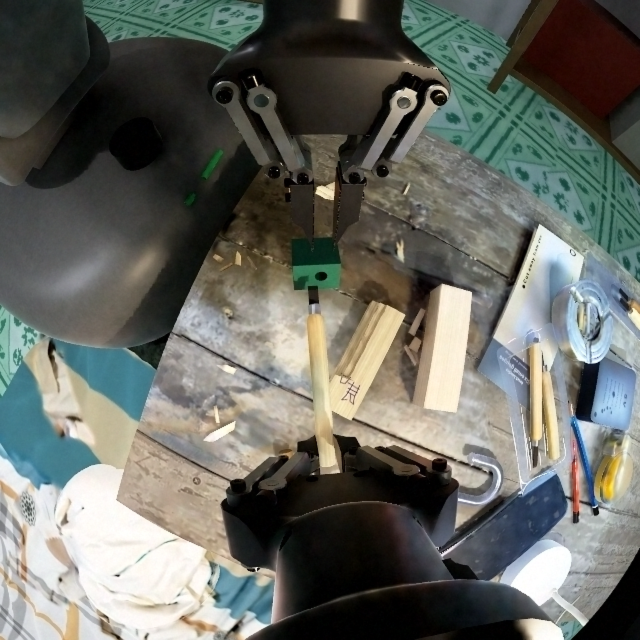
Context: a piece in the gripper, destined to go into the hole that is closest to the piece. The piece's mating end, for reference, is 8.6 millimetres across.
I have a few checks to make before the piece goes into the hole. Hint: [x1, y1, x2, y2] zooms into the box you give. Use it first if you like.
[260, 250, 360, 350]
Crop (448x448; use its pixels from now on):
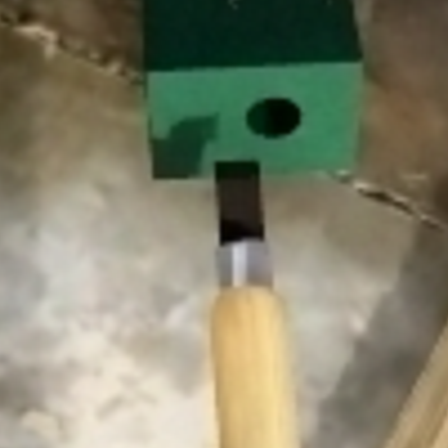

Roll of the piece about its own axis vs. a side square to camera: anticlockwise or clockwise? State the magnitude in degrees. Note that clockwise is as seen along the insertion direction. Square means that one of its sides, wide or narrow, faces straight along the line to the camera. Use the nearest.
Hard to tell from this view: probably between 24 deg clockwise and 5 deg anticlockwise. I'd look again from closer, or from another side.

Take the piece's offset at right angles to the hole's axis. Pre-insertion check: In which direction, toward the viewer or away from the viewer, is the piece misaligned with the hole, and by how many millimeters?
Toward the viewer, 3.0 mm

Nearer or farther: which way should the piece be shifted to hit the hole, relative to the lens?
Farther

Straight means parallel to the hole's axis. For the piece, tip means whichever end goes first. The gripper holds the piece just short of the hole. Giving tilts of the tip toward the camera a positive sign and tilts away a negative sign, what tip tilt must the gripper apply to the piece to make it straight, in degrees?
-31°

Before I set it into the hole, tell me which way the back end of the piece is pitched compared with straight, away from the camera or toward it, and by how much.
Away from the camera by 31°

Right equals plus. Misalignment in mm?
-6.6 mm

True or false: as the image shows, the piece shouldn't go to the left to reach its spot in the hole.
True

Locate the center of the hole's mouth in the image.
(273, 117)

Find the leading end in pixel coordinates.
(236, 160)

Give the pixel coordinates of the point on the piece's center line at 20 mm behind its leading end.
(246, 286)

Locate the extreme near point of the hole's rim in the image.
(272, 97)

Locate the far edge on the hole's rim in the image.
(275, 137)

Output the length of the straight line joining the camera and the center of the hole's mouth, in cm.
24.1 cm

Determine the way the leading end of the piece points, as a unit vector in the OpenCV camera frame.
[-0.08, -0.99, 0.10]

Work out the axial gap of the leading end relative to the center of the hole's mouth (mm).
11.4

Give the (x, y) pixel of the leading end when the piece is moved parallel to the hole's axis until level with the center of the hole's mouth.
(232, 108)

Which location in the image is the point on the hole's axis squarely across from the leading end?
(279, 168)

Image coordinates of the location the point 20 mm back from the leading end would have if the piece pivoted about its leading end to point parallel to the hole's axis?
(244, 258)
